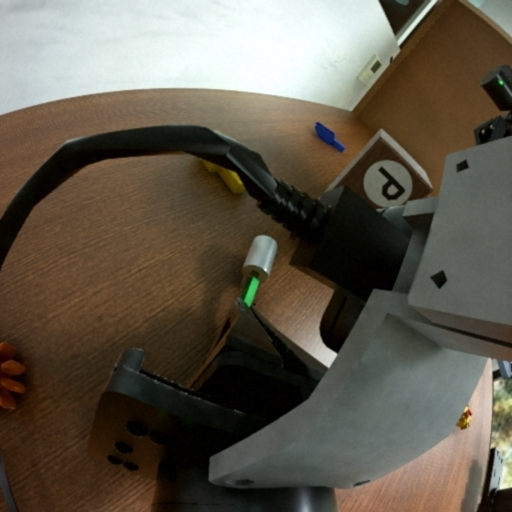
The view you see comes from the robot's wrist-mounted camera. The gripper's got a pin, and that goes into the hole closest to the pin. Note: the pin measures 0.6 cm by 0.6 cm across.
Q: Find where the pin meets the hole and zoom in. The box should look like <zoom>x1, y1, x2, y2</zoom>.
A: <zoom>220, 220, 320, 320</zoom>
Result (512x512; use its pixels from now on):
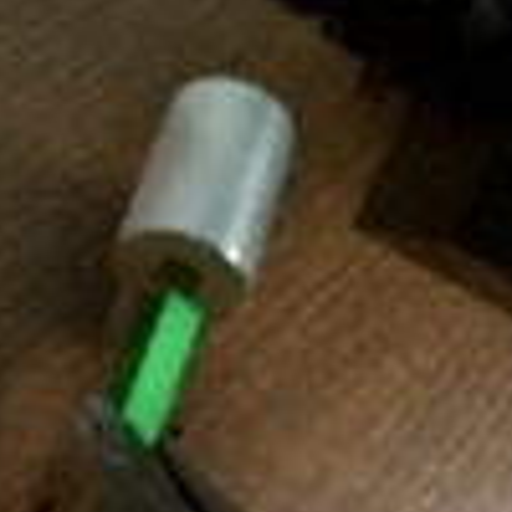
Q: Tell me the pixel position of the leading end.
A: (175, 294)
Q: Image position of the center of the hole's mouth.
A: (179, 277)
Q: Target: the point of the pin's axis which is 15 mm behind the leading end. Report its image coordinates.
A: (140, 388)
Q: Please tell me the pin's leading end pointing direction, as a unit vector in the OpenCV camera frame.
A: [0.29, -0.74, 0.61]
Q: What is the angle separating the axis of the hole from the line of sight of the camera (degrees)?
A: 51°
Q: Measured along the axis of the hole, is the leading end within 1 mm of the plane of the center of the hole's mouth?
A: Yes
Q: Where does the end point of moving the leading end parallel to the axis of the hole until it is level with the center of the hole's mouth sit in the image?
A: (176, 293)
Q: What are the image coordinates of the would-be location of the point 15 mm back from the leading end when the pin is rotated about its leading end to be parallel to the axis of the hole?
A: (145, 384)
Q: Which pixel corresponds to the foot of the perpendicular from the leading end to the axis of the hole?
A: (179, 279)
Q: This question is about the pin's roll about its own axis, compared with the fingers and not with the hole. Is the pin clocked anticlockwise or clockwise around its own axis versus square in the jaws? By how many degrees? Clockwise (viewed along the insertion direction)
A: Unclear from this view: probably between 37° clockwise and 5° anticlockwise. I'd look again from closer, or from another side.
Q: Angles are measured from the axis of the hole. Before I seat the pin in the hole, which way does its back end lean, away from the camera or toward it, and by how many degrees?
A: Away from the camera, by 5 degrees.
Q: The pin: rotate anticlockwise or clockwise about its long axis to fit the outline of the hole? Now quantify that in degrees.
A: Can't tell exactly from this view: somewhere between 13° clockwise and 28° anticlockwise. A closer look or another angle would help.
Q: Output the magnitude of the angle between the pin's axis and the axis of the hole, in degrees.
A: 5°
